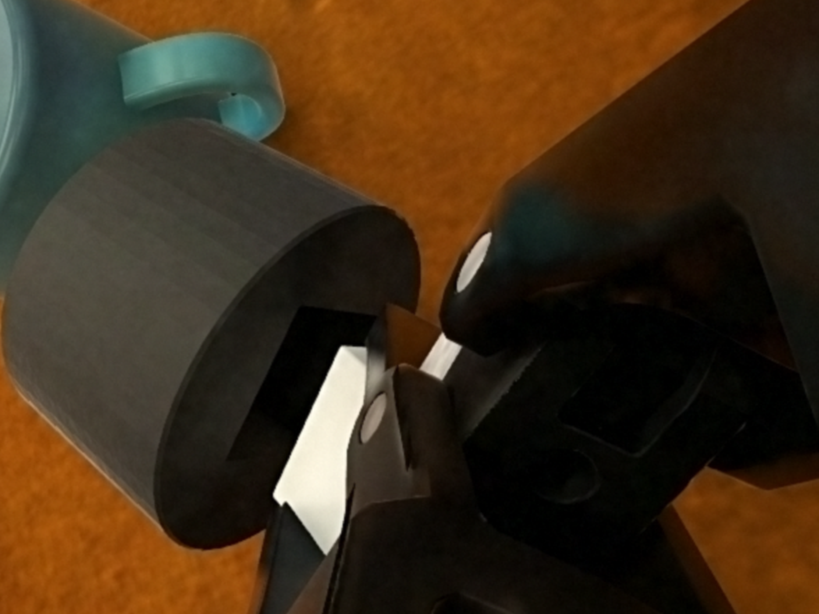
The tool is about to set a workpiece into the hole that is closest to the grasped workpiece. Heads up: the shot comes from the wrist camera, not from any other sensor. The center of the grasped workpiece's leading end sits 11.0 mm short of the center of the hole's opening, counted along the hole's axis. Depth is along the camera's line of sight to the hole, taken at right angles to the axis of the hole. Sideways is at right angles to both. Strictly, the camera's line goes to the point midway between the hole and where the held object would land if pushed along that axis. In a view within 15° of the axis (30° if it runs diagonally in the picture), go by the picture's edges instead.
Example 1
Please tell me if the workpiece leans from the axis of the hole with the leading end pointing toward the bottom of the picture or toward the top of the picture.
Up

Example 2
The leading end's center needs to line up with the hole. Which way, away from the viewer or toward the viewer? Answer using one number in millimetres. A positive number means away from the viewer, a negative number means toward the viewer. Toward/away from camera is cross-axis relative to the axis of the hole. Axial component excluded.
0.2

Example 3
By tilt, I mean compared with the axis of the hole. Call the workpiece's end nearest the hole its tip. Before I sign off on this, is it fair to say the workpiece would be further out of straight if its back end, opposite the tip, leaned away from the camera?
No

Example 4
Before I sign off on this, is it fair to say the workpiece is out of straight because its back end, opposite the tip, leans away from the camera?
No

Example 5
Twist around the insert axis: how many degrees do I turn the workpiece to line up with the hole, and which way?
7°, clockwise

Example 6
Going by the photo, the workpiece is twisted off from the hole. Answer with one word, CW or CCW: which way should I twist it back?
CW
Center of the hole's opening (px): (307, 383)
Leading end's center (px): (365, 420)
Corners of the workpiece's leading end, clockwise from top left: (339, 343), (452, 352), (387, 485), (270, 495)
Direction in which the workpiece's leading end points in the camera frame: [-0.55, -0.41, 0.72]
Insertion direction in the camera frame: [-0.73, -0.41, 0.55]
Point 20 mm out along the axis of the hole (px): (414, 458)
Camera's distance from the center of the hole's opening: 12.8 cm
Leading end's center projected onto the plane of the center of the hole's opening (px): (308, 381)
